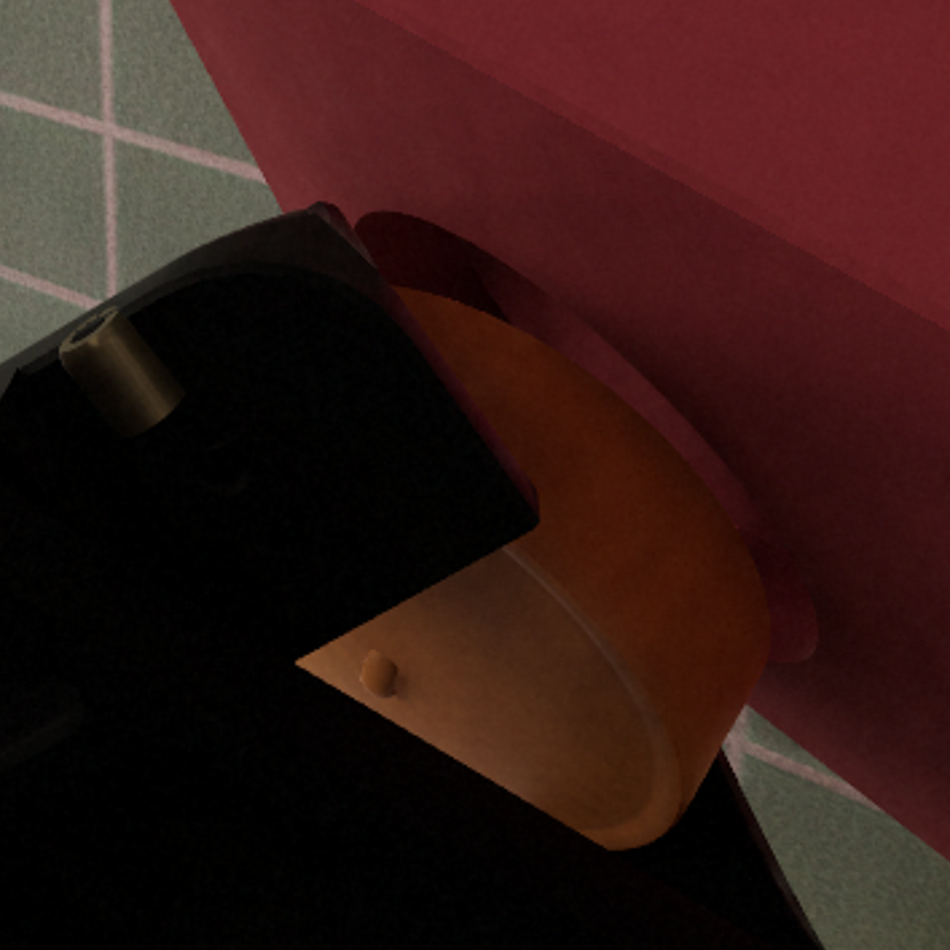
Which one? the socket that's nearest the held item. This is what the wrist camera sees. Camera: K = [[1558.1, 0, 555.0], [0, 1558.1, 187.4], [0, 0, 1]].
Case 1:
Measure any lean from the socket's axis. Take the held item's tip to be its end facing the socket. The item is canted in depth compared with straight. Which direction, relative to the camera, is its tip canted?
Away from the camera
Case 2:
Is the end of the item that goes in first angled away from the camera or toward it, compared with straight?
away
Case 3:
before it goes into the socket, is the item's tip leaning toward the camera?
no
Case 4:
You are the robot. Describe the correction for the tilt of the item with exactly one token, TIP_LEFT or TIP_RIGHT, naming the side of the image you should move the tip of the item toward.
TIP_RIGHT
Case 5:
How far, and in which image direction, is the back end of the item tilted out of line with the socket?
6° to the right
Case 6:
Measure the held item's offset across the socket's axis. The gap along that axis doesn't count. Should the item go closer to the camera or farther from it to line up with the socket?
Farther
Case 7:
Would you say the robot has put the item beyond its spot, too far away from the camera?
No
